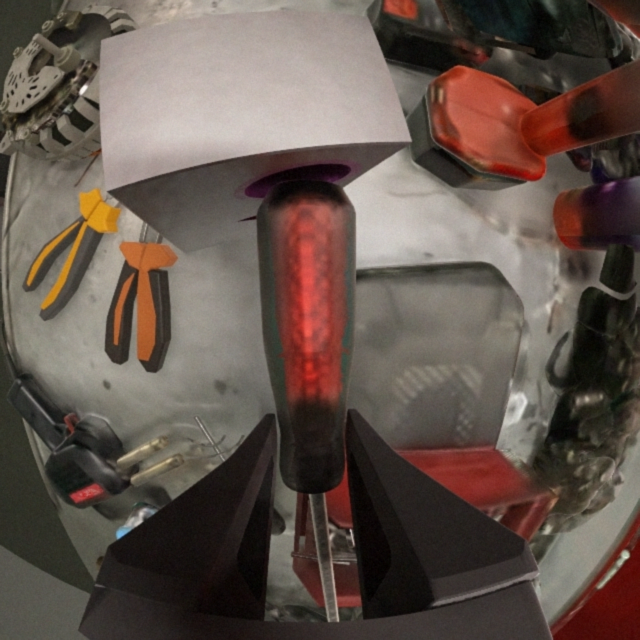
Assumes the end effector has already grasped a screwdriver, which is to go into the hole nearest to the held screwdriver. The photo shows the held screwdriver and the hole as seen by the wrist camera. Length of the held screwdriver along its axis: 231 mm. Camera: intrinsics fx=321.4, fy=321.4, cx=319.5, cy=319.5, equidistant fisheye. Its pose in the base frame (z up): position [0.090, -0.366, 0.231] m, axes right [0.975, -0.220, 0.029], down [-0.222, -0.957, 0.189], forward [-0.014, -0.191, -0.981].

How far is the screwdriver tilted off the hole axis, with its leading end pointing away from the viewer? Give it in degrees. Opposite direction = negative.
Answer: 4
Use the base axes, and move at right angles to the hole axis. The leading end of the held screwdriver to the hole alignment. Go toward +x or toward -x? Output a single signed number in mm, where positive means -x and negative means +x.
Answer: 2
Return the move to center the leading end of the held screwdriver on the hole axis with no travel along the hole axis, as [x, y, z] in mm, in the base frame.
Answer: [-1.7, 0.0, -0.4]
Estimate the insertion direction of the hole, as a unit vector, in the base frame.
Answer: [0.00, 1.00, 0.00]
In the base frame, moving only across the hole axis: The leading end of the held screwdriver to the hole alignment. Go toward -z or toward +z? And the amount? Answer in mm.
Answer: 0 mm
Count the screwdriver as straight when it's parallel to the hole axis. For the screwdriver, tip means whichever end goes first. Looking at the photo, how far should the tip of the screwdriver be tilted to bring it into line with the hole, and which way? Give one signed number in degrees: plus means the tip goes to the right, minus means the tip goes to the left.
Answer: -9°
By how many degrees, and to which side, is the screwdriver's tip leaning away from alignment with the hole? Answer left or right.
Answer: 9 degrees, right
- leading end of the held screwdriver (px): [304, 186]
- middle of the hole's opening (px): [297, 181]
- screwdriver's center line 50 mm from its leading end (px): [314, 347]
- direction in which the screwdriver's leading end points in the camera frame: [-0.06, -0.99, -0.13]
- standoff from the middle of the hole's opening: 2 mm
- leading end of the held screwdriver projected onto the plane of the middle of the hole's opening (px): [303, 180]
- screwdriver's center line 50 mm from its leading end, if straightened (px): [339, 341]
